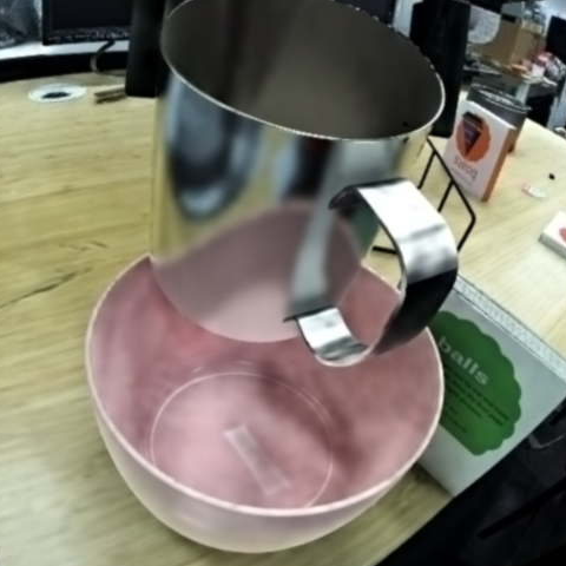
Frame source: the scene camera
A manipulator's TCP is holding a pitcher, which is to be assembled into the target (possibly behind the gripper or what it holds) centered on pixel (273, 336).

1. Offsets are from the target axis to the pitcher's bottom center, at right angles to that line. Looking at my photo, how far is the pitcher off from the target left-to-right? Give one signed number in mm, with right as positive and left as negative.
-13.5 mm
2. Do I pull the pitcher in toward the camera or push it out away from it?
Pull it in toward the camera, 29.5 mm.
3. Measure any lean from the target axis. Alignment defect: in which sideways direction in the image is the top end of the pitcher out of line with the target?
Right
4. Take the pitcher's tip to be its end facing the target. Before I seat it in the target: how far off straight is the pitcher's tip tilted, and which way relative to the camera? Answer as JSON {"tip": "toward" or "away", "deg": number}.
{"tip": "away", "deg": 18}
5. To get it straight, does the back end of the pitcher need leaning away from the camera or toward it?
Away from the camera
